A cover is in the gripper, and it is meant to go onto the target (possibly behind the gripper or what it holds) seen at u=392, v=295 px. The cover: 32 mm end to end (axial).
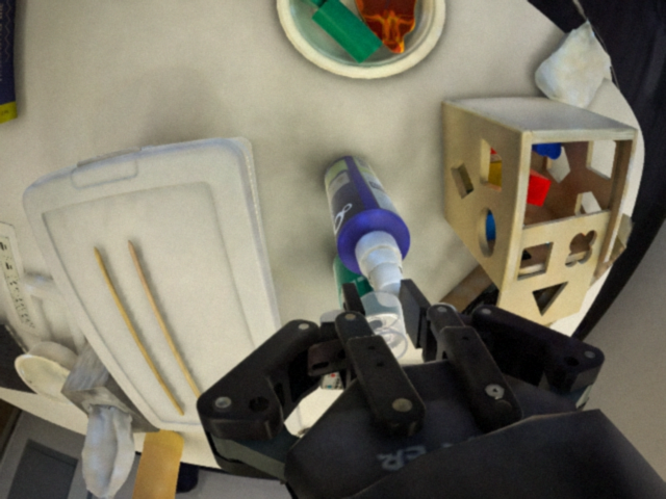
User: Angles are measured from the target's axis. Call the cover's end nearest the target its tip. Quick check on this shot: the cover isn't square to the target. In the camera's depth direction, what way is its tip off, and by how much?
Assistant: Away from the camera, 11°
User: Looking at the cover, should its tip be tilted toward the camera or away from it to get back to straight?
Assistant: toward
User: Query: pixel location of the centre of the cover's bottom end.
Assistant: (377, 311)
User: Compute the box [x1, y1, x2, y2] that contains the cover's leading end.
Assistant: [353, 290, 401, 330]
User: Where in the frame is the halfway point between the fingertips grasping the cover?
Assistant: (376, 297)
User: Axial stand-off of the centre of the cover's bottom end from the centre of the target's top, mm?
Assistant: 6 mm
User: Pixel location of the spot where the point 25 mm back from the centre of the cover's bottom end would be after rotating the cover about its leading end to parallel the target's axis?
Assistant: (387, 346)
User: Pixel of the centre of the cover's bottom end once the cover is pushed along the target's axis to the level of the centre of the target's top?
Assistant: (375, 303)
